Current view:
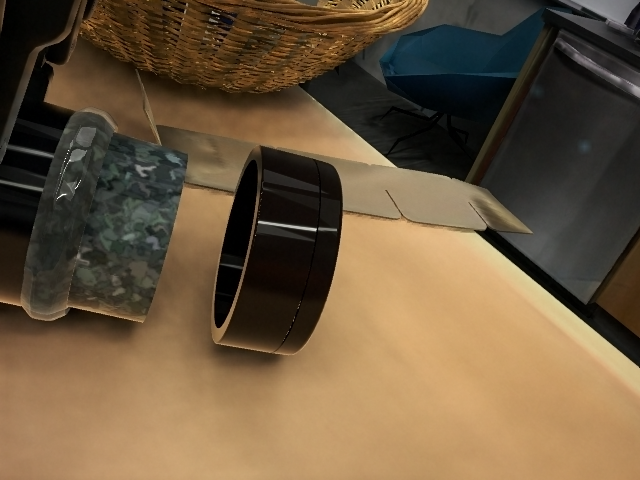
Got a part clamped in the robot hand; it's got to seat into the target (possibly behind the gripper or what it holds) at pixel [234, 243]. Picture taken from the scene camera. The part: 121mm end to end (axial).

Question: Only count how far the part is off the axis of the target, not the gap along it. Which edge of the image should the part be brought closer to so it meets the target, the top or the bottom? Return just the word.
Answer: top
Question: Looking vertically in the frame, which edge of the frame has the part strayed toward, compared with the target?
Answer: The bottom edge
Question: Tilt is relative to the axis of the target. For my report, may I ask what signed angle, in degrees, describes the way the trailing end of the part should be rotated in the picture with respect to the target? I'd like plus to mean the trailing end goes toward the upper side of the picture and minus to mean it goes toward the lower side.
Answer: -3°
